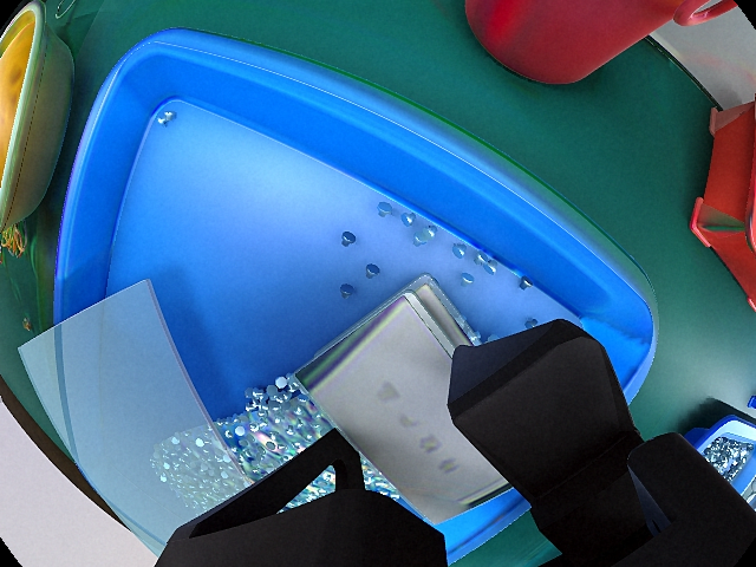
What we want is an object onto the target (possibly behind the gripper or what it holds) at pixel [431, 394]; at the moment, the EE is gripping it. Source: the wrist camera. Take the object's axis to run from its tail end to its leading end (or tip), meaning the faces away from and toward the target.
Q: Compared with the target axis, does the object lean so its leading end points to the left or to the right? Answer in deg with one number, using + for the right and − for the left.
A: 3
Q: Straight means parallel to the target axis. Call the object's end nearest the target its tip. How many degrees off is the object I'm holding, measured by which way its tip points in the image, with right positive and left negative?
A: 3°
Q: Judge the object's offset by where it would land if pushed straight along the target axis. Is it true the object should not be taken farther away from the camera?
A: Yes
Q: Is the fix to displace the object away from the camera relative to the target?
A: No
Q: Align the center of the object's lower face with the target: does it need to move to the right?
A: yes
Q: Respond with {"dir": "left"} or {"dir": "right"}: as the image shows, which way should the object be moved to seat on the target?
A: {"dir": "right"}
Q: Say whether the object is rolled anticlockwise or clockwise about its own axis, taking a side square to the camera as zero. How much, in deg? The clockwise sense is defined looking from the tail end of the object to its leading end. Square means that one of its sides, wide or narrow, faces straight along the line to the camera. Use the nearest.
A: anticlockwise, 36°
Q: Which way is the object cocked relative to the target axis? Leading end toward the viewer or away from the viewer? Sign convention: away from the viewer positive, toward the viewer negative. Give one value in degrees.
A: 7
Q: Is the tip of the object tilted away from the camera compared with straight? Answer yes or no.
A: yes
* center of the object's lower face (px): x=425, y=431
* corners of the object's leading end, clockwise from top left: x=291, y=373, x=410, y=285, x=543, y=467, x=433, y=523
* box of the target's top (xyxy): [309, 269, 534, 477]
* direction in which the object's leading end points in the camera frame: [0.15, -0.11, 0.98]
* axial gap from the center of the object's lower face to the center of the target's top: 22.3 mm
